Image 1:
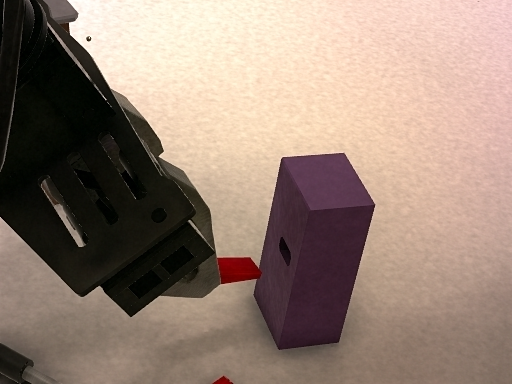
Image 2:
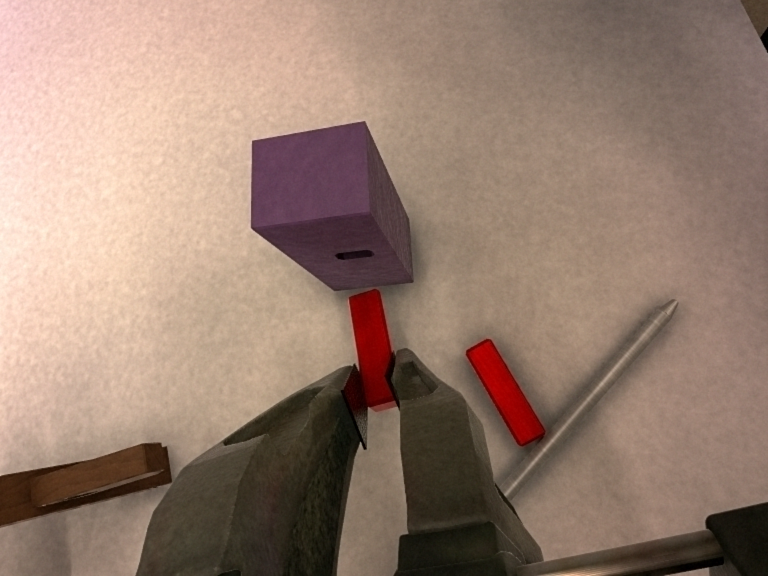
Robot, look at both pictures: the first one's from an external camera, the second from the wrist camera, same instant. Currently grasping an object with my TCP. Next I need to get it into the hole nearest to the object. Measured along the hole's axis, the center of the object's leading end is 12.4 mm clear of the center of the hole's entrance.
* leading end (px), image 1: [256, 267]
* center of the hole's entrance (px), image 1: [284, 251]
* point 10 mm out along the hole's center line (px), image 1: [263, 253]
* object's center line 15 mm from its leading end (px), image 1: [227, 270]
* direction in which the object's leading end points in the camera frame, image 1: [0.82, -0.03, 0.58]
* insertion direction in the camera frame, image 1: [0.94, -0.08, 0.34]
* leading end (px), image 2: [363, 293]
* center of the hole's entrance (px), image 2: [354, 255]
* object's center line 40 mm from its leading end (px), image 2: [385, 400]
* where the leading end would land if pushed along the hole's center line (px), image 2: [362, 260]
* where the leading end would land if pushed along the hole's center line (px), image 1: [282, 265]
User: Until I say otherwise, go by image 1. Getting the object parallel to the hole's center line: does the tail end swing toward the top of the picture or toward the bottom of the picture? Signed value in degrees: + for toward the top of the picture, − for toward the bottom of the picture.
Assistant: -1
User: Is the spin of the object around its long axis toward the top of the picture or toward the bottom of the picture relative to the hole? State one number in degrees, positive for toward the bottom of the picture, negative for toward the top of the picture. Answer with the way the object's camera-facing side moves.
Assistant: -2
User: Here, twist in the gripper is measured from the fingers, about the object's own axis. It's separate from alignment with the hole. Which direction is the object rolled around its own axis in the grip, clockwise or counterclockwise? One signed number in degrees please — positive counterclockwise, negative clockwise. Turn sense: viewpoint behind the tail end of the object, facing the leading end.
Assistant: 0
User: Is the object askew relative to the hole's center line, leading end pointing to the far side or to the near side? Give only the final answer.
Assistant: far side
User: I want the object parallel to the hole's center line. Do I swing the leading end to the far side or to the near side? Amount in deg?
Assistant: near side, 16 degrees
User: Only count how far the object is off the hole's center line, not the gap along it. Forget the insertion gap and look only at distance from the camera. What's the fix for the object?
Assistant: Move it toward the camera.
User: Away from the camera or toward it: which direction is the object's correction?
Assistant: Toward the camera.
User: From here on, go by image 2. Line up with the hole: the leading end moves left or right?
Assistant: left
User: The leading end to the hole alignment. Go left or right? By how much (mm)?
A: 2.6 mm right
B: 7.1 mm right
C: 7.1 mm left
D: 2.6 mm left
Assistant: D
